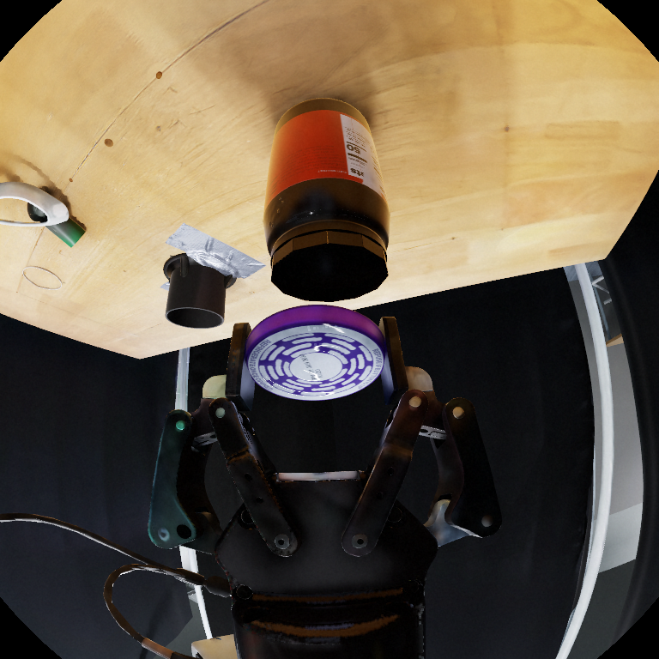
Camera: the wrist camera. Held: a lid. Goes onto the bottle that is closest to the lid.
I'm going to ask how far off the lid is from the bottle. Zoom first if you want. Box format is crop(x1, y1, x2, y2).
crop(190, 190, 450, 450)
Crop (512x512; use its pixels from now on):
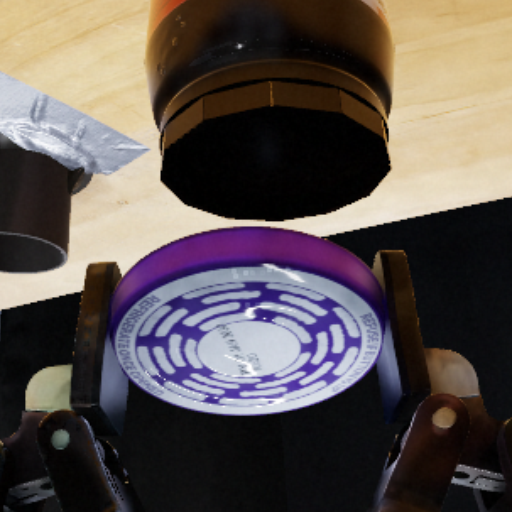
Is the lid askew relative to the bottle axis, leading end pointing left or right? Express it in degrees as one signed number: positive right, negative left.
-1
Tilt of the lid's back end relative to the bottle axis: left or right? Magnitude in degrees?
Right, 1 deg
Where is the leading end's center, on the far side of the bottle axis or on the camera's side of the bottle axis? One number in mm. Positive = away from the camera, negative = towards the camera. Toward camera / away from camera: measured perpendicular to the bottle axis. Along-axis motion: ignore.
6.2
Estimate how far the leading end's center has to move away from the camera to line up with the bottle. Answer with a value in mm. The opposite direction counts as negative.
-6.2
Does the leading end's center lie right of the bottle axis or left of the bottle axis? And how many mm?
Left, 8.7 mm
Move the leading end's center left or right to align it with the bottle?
Right
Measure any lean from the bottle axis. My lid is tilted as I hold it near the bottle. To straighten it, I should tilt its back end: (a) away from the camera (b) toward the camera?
a
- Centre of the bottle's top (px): (276, 174)
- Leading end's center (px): (247, 322)
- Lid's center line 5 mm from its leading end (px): (248, 339)
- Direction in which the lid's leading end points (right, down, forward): [-0.06, -0.76, 0.65]
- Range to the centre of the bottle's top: 14.8 cm
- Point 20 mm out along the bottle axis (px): (280, 246)
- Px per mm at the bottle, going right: 3.9
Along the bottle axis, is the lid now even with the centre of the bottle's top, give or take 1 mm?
No
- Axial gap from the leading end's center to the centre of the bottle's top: 36.9 mm
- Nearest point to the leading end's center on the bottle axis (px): (284, 314)
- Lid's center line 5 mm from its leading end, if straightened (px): (248, 342)
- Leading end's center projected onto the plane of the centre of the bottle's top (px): (243, 187)
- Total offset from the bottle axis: 10.7 mm
